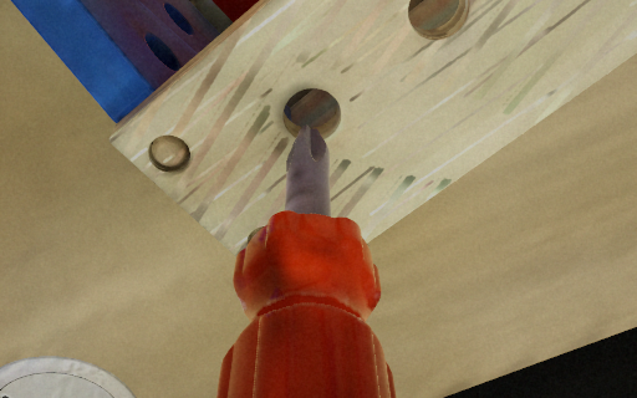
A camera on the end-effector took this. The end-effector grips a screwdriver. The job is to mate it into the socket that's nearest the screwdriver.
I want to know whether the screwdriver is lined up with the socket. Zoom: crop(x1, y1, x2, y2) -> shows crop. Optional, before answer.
crop(220, 30, 380, 190)
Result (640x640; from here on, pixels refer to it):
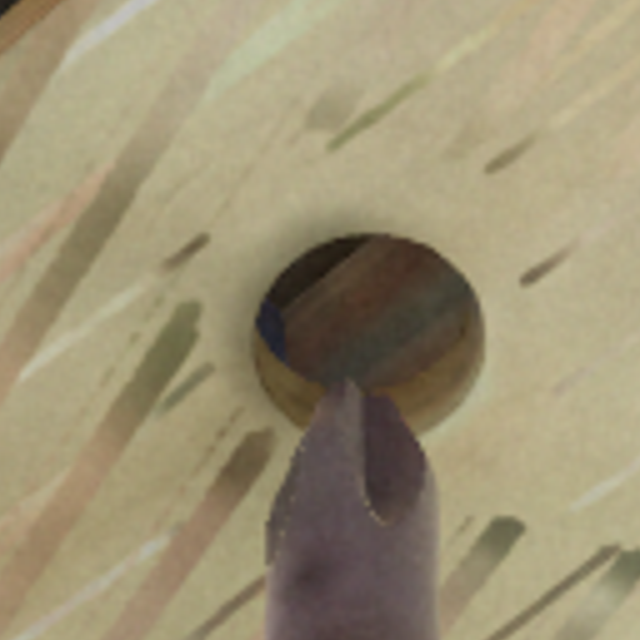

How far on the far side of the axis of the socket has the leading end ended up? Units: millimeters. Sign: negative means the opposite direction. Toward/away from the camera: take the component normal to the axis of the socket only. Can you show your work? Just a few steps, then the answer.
Leading end at [353, 412], socket at [370, 343]
Gap along the axis ≈ 5.2 mm
Pushed straight in, it lands at [348, 379]
Its miss has a component of 32.3 px away from the camera
Scale that way ≈ 14.33 px/mm
Offset = 32.3 / 14.33 = 2.3 mm
Answer: 2.3

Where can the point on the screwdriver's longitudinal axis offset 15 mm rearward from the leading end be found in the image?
[352, 524]

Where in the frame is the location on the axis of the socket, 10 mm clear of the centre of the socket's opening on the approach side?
[381, 406]

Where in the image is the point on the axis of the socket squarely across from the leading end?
[376, 375]

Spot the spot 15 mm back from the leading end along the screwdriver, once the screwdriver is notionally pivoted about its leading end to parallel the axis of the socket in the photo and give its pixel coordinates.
[370, 518]
